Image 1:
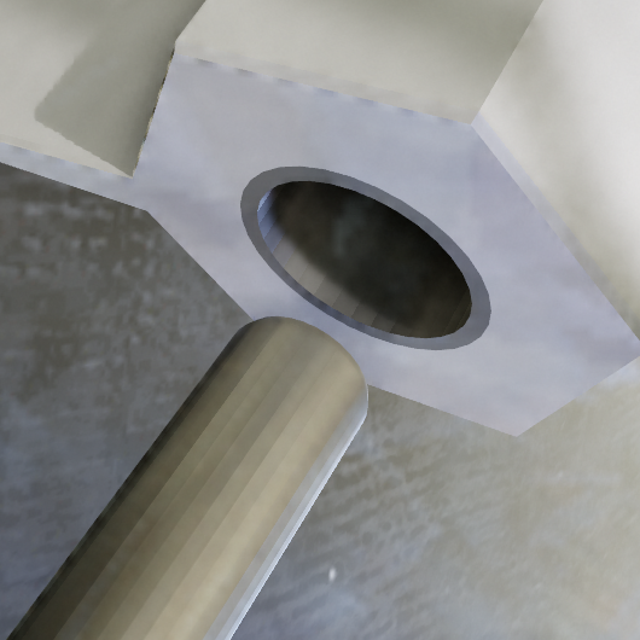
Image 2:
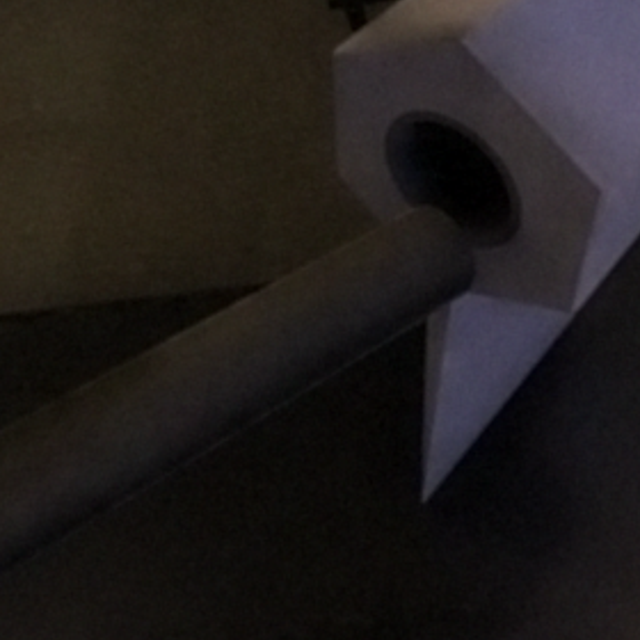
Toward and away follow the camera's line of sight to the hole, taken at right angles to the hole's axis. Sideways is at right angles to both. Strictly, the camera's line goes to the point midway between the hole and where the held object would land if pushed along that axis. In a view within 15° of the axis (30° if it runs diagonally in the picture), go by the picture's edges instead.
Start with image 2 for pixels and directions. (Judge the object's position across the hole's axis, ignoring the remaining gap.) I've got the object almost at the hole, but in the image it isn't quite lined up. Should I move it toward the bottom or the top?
top

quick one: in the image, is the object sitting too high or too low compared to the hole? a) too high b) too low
b

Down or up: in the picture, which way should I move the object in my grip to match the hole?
up

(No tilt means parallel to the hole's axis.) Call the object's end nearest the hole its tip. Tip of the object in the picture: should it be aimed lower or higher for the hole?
higher

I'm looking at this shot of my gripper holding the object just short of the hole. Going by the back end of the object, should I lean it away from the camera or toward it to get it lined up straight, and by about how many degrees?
Toward the camera, 2.8°

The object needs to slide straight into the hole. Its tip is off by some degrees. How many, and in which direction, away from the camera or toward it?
2.8 degrees, toward the camera.
